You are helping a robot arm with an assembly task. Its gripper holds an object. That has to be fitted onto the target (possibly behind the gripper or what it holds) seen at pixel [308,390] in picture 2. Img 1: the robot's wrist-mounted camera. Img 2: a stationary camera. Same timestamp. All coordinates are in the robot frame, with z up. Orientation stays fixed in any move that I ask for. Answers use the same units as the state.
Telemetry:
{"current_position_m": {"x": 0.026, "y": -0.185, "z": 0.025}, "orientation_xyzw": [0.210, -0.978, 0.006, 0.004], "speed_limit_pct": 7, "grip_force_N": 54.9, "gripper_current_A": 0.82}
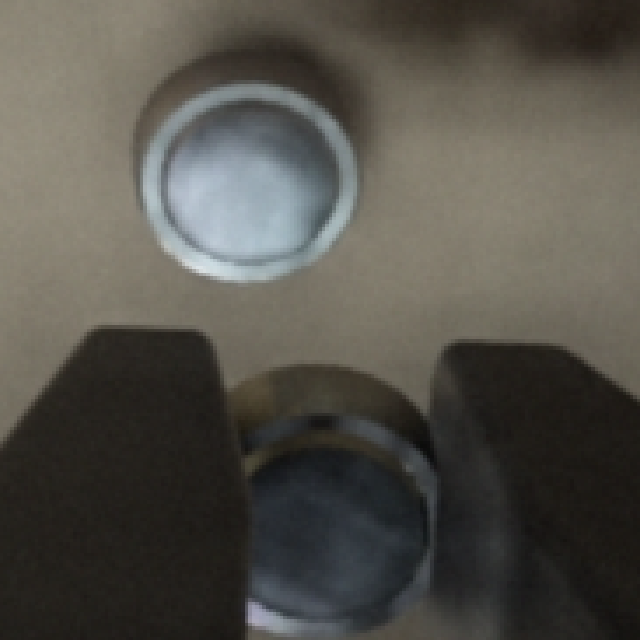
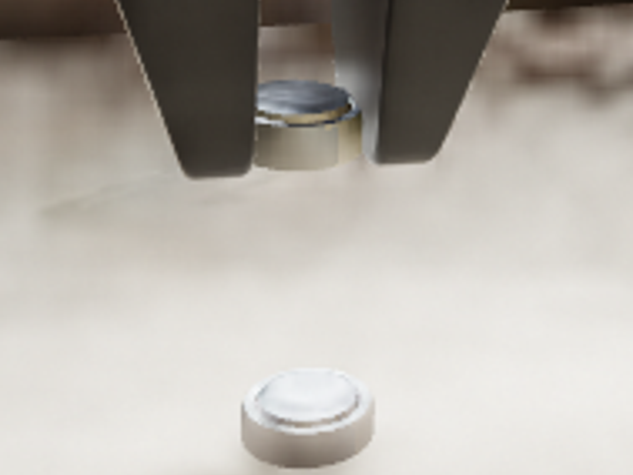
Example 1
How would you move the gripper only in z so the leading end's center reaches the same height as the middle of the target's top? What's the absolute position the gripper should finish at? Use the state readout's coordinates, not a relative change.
{"x": 0.026, "y": -0.185, "z": 0.008}

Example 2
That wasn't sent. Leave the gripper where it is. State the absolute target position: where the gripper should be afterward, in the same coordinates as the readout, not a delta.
{"x": 0.026, "y": -0.185, "z": 0.025}
